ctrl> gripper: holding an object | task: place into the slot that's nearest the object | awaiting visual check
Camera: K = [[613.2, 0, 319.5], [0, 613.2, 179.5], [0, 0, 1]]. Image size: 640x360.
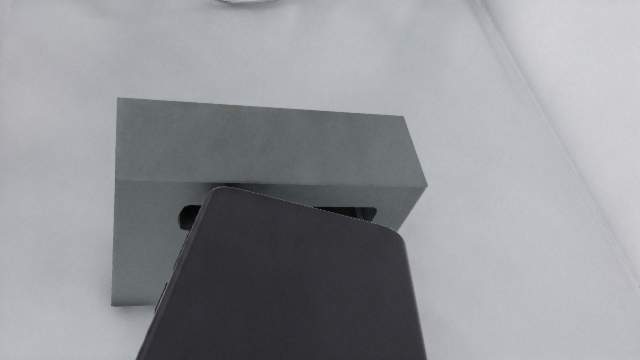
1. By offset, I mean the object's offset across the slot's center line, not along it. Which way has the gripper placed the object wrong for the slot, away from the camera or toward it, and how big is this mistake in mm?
Toward the camera, 15.0 mm.

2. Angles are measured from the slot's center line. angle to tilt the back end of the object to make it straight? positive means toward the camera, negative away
-29°

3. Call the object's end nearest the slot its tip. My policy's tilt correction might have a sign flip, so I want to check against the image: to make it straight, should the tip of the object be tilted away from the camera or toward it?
The tip should be tilted toward the camera.

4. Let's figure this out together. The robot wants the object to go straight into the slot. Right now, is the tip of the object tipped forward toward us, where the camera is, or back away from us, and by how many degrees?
Back away from us, 29 degrees.

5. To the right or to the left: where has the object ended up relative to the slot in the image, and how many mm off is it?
To the right, 9.7 mm

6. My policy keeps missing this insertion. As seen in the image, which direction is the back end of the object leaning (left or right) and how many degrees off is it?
Left, 9 degrees

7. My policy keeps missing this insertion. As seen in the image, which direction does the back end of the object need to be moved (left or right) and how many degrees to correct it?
Right, 9 degrees

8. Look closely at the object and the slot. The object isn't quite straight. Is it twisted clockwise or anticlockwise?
clockwise

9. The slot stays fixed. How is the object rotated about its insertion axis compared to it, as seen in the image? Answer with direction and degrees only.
clockwise 2 degrees
